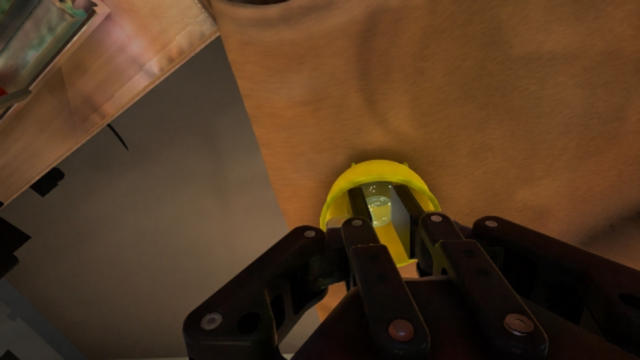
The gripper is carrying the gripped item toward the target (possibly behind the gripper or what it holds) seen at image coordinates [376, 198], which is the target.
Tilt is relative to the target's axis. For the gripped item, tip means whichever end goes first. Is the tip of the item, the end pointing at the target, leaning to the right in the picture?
No

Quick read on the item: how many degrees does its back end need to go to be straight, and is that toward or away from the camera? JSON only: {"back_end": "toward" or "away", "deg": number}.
{"back_end": "toward", "deg": 5}

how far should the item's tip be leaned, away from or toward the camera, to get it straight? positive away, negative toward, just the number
+5°

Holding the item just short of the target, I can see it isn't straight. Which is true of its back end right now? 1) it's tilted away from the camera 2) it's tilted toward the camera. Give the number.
1

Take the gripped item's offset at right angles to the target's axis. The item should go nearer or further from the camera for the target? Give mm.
Nearer, 2.7 mm.

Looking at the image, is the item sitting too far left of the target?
Yes
